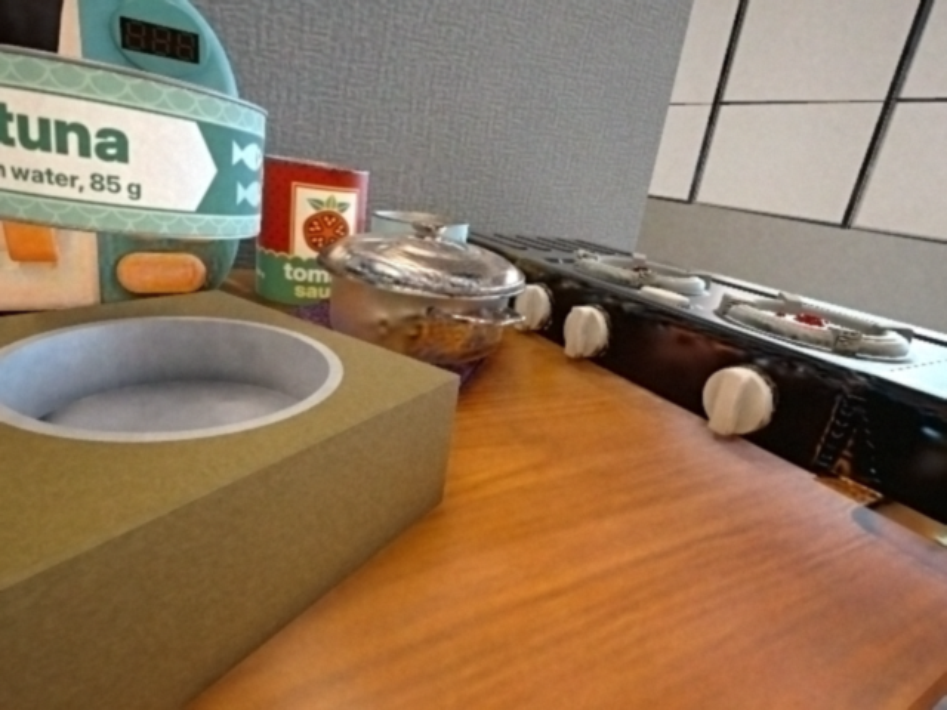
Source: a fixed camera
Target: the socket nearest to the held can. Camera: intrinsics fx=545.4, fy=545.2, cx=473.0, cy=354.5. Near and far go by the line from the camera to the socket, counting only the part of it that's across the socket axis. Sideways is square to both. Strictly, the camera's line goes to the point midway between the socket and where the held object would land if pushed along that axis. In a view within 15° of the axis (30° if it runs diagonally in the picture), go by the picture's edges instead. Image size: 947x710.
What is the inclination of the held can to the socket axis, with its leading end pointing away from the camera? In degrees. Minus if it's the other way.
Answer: -3

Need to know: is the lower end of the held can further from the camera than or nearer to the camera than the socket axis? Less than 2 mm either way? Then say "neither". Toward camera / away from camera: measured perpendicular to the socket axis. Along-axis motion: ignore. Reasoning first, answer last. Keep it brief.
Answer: Leading end at (123, 220), socket at (180, 363)
Gap along the axis ≈ 27.8 mm
Pushed straight in, it lands at (130, 326)
Its miss has a component of 38.2 px further from the camera
Scale that way ≈ 1.32 px/mm
Offset = 38.2 / 1.32 = 28.9 mm
=> further

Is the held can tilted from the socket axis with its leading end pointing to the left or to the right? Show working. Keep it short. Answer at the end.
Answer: Leading end at (123, 220)
30 mm back along its center line: (120, 92)
If it were straight, that would be at (115, 90)
The difference has a component of 4.8 px to the right
At about 5.12 px/mm, that's 4.8 / 5.12 = 0.9 mm
Its back end leans asin(0.9 / 30) = 2° that way, so its leading end points to the left
=> left
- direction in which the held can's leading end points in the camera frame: [-0.14, 0.96, 0.26]
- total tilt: 4°
